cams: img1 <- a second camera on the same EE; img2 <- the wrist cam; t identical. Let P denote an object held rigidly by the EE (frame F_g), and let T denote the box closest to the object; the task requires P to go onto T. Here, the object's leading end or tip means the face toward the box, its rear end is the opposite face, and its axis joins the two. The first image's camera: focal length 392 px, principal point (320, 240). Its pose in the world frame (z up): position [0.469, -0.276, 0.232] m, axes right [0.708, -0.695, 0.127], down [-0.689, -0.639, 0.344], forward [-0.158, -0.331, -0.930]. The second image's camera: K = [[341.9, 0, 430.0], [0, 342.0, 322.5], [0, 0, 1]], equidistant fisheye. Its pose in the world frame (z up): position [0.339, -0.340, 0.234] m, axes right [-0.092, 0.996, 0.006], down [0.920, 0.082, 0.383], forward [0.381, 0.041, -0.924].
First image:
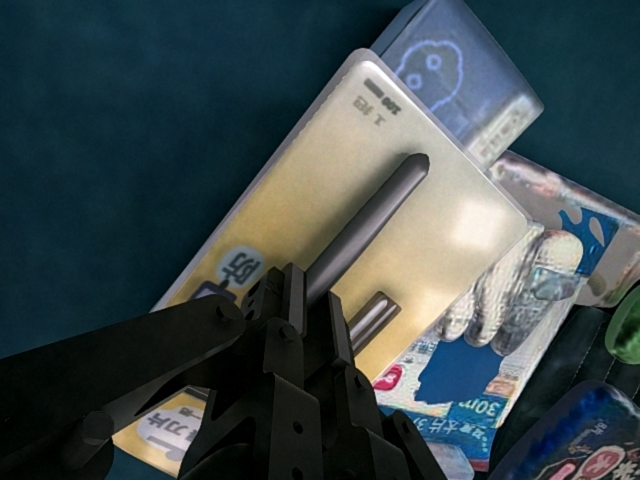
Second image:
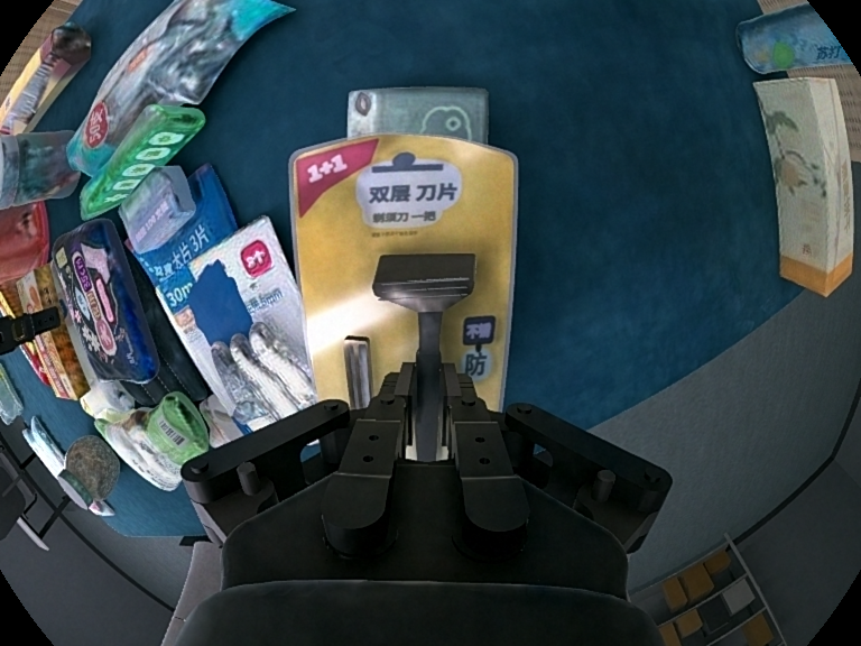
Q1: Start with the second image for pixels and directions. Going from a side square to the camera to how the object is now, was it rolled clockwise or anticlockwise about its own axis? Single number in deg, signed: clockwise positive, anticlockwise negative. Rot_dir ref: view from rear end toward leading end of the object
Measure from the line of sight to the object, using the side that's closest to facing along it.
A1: -9

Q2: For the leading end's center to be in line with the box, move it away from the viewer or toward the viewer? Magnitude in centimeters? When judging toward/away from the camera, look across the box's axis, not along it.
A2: Away, 0.85 cm

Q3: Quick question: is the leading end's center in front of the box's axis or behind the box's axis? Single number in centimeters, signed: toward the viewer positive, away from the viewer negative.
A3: 0.85

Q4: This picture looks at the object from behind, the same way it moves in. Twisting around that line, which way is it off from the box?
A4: Counterclockwise.

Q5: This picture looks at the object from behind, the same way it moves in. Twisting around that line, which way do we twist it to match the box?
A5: Clockwise.

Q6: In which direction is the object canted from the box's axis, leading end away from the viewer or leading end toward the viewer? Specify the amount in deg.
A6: 0°
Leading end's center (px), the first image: (293, 324)
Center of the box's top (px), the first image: (298, 267)
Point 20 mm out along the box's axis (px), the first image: (302, 285)
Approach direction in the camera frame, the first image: [-0.13, -0.34, 0.93]
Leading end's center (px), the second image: (406, 347)
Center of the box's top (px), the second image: (410, 328)
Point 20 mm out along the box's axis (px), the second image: (409, 343)
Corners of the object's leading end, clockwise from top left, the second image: (288, 141), (524, 136), (491, 484), (333, 481)
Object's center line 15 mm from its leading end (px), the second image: (404, 363)
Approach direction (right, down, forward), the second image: [-0.01, -0.38, 0.92]
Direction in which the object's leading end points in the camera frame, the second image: [0.00, -0.38, 0.93]
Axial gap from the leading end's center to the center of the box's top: 4.21 cm
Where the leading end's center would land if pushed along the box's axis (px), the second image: (410, 315)
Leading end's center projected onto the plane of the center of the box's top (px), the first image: (288, 279)
